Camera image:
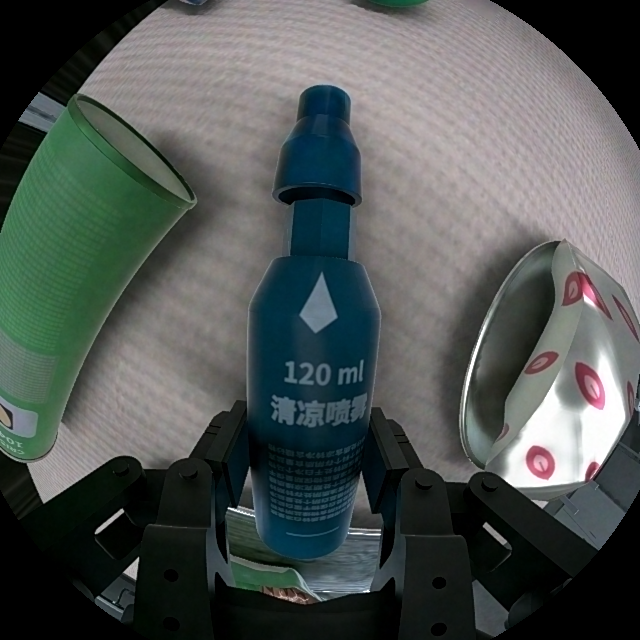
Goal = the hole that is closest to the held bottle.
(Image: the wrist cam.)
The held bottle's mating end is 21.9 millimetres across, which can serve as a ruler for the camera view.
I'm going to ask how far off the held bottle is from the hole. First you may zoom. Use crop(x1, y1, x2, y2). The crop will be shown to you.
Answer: crop(100, 150, 450, 500)
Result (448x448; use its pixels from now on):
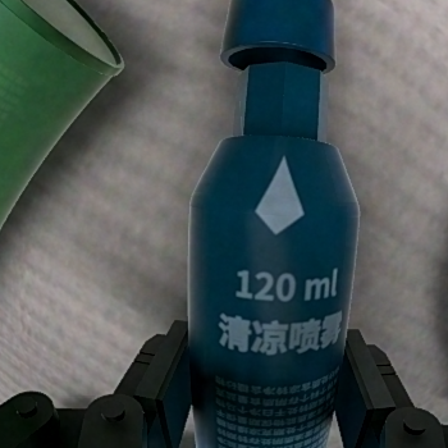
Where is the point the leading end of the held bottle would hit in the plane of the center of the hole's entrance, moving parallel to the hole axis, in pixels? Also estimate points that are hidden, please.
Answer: (284, 66)
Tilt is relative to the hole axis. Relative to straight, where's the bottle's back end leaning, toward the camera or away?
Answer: It's leaning toward the camera.
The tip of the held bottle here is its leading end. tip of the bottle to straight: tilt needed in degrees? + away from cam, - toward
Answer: -6°
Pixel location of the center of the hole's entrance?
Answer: (277, 63)
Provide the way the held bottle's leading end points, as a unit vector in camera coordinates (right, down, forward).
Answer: [0.07, -0.99, -0.08]
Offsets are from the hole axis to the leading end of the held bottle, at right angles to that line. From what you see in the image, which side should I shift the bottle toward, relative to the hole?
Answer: The left
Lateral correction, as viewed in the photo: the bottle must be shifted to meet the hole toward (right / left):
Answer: Left
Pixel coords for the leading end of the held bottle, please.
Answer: (283, 79)
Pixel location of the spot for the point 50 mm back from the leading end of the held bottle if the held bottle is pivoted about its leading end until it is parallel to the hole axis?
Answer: (270, 267)
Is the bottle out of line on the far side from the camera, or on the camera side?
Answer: On the far side from the camera, 2.5 mm.
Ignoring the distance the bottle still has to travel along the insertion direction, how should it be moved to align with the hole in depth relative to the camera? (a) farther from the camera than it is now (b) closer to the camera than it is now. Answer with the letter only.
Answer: b
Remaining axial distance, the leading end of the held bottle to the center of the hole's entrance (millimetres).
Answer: 3.4 mm
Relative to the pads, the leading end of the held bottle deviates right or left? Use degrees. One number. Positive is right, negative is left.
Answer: 0
